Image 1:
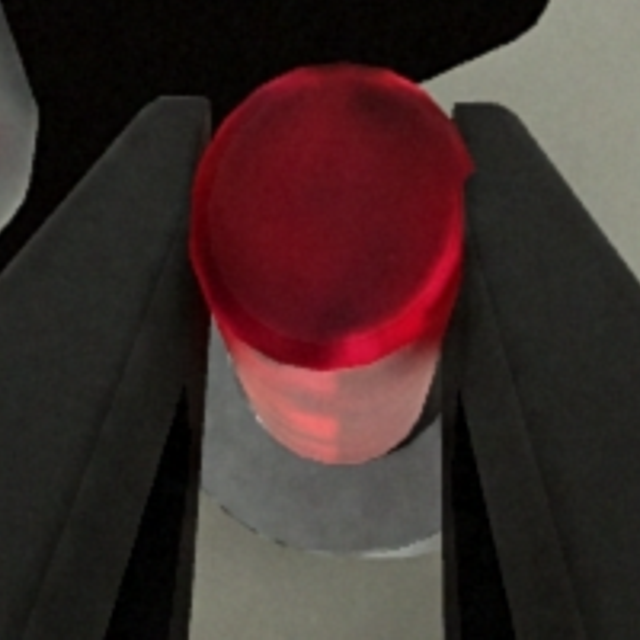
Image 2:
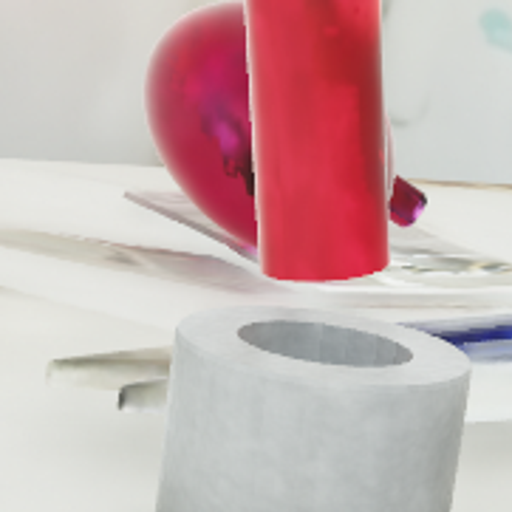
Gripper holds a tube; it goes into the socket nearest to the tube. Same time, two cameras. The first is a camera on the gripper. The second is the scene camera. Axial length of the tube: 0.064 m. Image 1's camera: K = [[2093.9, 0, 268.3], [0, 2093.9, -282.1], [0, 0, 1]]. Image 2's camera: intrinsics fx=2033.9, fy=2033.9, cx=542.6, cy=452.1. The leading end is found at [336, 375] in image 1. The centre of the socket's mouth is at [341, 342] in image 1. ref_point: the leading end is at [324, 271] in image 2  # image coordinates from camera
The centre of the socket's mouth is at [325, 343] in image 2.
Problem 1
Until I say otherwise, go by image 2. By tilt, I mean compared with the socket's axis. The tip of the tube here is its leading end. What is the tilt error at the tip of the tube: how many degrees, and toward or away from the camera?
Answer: 3° away from the camera

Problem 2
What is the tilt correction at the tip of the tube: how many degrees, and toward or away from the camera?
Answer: 3° toward the camera

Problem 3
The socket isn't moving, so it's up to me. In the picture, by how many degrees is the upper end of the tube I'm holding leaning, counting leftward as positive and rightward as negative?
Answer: 7°

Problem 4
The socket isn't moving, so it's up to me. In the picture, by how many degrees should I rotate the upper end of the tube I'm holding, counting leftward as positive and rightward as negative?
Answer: -7°

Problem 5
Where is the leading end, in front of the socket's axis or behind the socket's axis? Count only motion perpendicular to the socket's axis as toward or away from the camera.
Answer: behind

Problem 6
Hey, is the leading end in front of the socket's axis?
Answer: no
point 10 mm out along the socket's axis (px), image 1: [318, 329]
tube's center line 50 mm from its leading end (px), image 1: [292, 256]
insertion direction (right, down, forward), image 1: [0.20, 0.37, 0.91]
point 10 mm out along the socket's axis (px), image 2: [338, 248]
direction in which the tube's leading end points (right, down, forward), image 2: [-0.04, 0.94, 0.34]
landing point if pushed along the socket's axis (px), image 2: [316, 335]
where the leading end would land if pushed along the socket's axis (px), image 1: [351, 382]

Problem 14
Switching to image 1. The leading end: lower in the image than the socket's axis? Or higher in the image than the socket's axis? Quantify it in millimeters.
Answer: lower, 3.0 mm

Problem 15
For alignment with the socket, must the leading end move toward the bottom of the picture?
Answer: no
